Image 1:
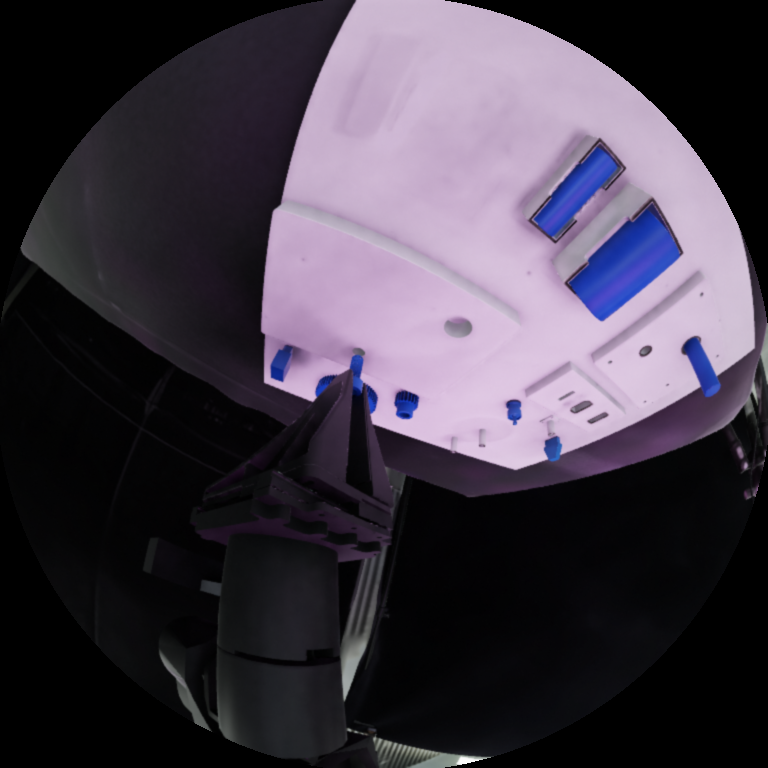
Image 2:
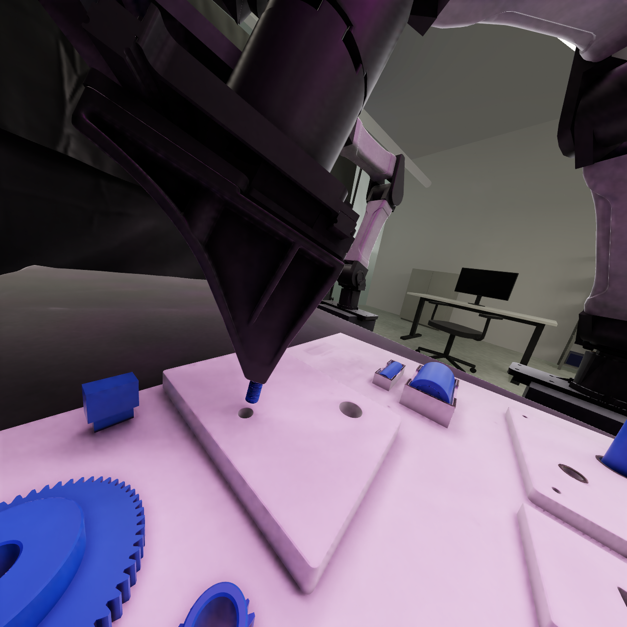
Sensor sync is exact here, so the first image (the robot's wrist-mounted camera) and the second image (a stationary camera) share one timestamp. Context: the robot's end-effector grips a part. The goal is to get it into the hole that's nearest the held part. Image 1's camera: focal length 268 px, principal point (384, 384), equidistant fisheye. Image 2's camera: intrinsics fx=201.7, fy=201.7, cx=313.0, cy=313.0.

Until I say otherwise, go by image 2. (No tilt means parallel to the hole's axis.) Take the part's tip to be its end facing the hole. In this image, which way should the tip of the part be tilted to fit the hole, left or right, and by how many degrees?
Right, 8 degrees
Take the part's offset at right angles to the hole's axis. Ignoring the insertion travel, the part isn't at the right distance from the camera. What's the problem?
It's too far from the camera.
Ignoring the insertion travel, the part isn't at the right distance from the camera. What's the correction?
Bring it closer to the camera.
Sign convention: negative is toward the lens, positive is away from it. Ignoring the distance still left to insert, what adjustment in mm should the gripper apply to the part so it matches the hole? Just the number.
-2
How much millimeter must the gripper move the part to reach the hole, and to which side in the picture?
3 mm to the left
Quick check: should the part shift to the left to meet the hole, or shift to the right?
It should shift to the left.
